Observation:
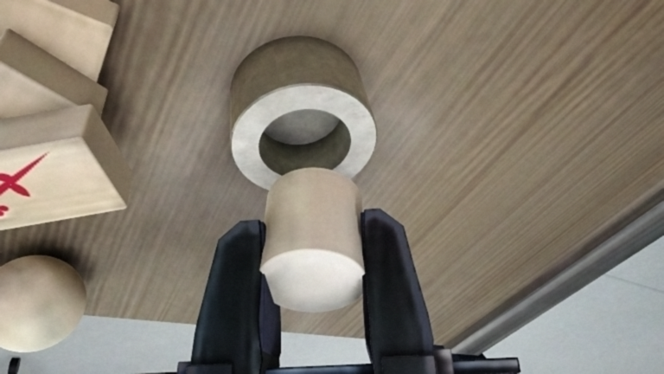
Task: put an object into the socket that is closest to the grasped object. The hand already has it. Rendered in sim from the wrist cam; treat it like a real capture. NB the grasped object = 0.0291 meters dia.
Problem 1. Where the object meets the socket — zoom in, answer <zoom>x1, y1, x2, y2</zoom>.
<zoom>130, 0, 460, 330</zoom>
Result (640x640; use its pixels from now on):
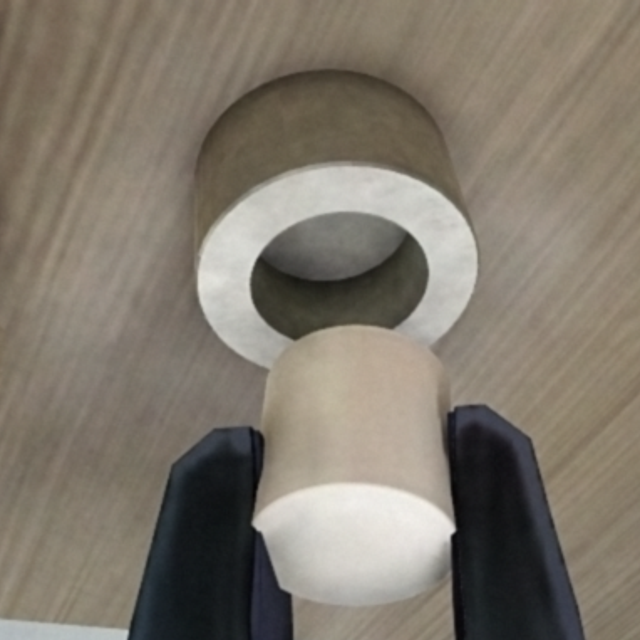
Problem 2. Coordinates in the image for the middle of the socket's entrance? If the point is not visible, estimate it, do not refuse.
(340, 283)
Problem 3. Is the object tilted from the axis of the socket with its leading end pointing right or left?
right
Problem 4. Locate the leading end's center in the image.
(358, 391)
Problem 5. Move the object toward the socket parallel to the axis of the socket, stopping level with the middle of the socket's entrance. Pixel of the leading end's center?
(344, 304)
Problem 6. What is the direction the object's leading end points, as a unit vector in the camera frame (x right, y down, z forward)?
[0.00, -0.70, 0.71]
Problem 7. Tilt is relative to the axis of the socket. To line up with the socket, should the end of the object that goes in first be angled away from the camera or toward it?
toward
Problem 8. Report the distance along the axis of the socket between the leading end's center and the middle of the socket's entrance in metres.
0.0203 m
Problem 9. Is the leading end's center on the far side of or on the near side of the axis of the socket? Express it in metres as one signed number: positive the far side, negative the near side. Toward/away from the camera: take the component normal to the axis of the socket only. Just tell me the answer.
0.0048
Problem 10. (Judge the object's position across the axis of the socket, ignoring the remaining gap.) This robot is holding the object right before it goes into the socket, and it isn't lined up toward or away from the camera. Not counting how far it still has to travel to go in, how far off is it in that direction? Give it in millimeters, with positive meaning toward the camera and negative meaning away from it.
-4.8 mm
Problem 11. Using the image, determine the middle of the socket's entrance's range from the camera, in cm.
15.7 cm
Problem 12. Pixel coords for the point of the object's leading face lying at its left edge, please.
(267, 397)
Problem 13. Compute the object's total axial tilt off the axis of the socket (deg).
9
